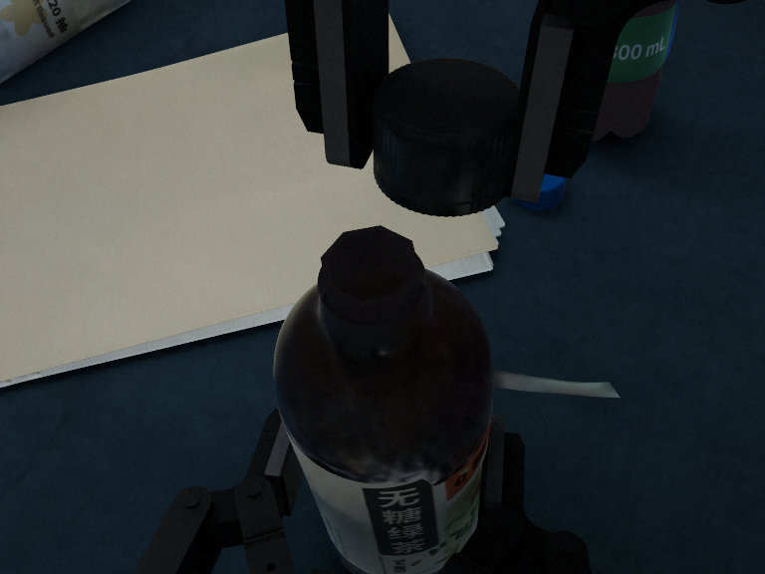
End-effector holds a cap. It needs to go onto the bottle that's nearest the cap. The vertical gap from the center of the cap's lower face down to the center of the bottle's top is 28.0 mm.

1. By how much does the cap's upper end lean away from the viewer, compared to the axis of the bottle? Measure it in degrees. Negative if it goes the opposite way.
8.6

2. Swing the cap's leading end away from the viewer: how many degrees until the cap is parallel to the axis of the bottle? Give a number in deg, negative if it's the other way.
8.6

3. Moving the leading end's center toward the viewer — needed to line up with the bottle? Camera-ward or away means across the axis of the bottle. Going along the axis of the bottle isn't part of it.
yes

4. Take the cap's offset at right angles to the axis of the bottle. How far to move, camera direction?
2 mm toward the camera.

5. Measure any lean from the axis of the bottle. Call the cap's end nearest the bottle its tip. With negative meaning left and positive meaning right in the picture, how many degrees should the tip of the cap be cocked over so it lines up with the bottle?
3.5°

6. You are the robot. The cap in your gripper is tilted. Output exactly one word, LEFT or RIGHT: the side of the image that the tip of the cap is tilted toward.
LEFT
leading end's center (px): x=443, y=171
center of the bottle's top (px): x=370, y=263
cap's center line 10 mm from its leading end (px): x=446, y=131
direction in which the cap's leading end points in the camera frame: [0.00, 0.69, 0.72]
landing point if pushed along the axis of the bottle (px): x=443, y=252
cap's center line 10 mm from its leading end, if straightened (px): x=444, y=136
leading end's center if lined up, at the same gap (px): x=360, y=184
